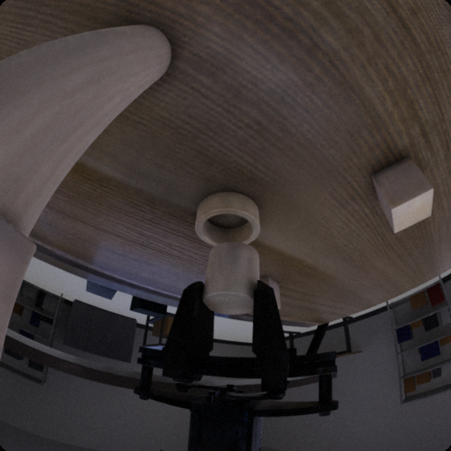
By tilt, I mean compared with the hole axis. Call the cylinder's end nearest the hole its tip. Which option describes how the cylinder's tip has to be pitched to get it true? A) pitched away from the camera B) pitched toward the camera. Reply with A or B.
B

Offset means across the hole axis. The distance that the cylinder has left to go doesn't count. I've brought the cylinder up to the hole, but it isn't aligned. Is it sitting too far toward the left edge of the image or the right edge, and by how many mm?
The right edge, 4.6 mm

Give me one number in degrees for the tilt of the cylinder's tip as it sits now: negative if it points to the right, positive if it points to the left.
-3.1°

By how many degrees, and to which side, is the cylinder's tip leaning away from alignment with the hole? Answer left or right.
3.1 degrees, right
